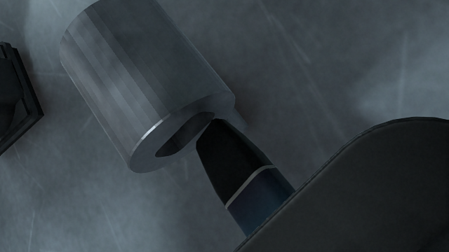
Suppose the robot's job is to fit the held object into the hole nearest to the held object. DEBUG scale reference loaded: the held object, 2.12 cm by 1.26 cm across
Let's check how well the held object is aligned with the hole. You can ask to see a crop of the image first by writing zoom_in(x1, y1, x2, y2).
zoom_in(100, 32, 320, 252)
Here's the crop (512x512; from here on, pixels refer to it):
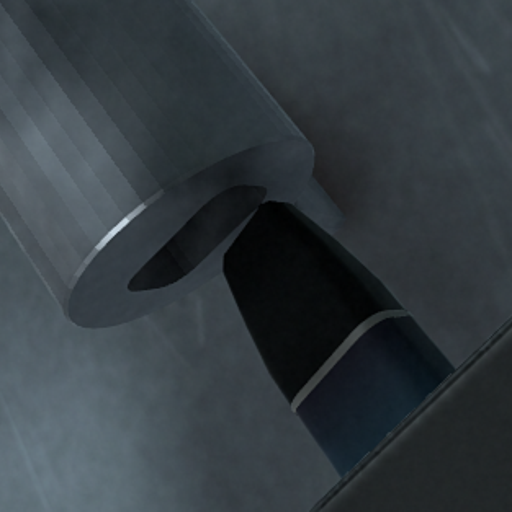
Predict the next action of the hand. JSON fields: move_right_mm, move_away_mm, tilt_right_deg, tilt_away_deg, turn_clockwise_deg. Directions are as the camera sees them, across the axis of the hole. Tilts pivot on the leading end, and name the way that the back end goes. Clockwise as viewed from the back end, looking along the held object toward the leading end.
{"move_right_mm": -7.4, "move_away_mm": -3.8, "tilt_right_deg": 0, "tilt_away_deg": 13, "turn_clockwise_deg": 7}
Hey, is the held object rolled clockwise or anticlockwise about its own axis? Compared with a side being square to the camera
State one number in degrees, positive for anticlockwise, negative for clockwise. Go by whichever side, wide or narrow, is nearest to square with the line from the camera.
30
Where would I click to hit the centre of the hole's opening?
(198, 239)
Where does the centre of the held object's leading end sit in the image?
(251, 231)
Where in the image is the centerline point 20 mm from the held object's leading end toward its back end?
(322, 324)
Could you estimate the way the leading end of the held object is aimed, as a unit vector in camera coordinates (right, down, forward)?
[-0.55, -0.68, 0.49]
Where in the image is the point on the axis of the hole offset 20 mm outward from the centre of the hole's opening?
(274, 343)
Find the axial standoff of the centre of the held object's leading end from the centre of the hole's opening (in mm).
2.7
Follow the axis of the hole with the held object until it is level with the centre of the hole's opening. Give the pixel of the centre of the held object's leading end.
(241, 218)
